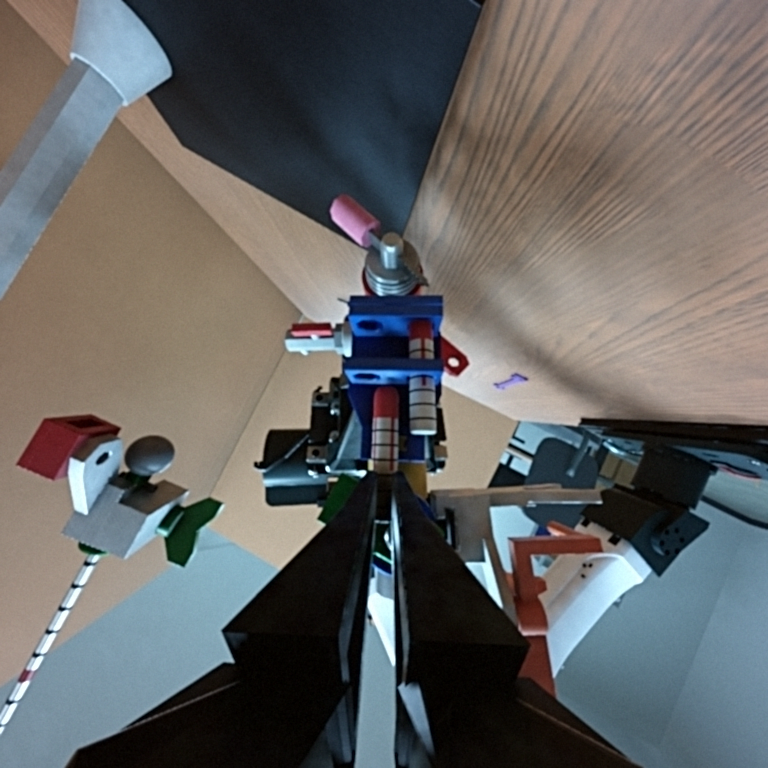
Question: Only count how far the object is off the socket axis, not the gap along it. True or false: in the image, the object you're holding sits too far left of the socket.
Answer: False
